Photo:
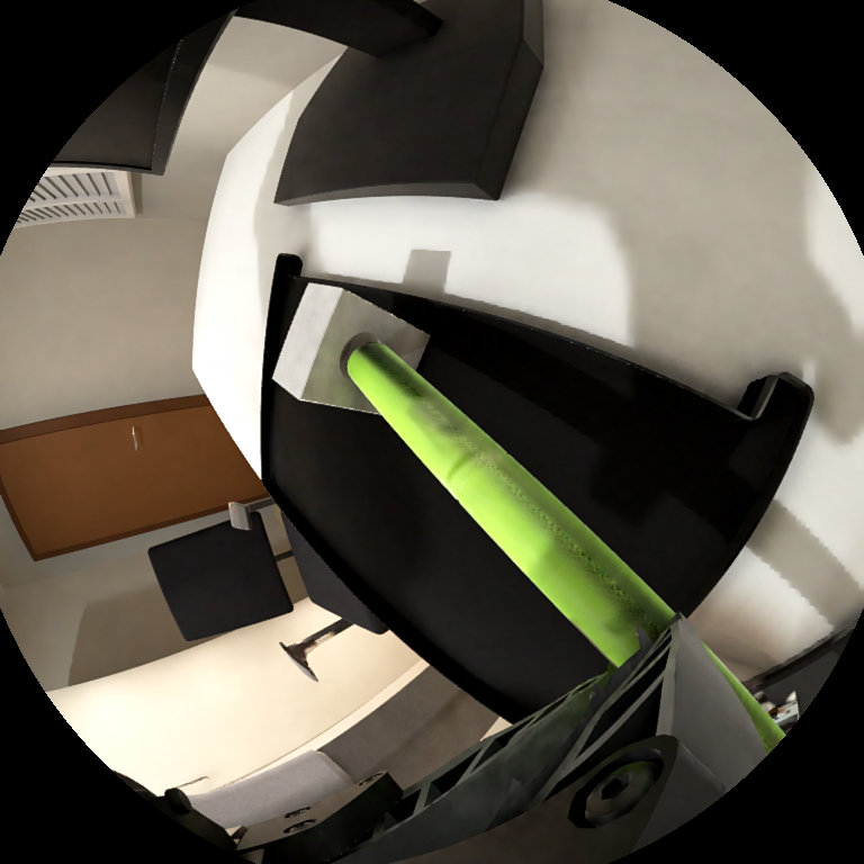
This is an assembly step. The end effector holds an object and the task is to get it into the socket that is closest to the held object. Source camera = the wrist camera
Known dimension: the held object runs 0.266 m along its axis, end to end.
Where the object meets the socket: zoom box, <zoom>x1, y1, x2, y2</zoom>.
<zoom>330, 260, 580, 510</zoom>
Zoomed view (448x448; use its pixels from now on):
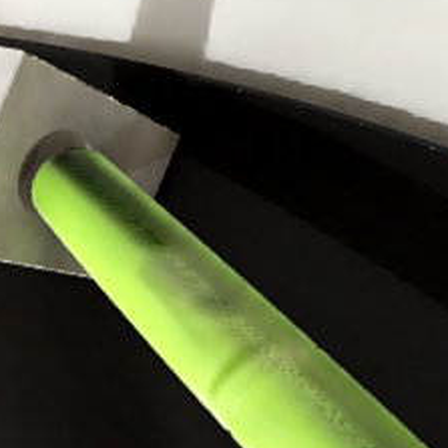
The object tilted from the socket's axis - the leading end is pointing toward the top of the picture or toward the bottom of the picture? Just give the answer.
up
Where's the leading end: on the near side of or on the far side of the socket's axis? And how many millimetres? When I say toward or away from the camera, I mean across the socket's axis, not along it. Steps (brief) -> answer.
Leading end at [66, 182], socket at [57, 174]
Gap along the axis ≈ 2.5 mm
Pushed straight in, it lands at [60, 179]
Its miss has a component of 4.5 px to the far side
Scale that way ≈ 3.23 px/mm
Offset = 4.5 / 3.23 = 1.4 mm
Answer: 1.4 mm to the far side
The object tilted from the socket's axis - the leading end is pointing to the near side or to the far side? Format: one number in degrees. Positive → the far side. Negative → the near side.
5
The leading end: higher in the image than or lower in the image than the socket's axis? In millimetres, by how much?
0.6 mm lower
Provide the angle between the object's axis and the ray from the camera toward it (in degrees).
39
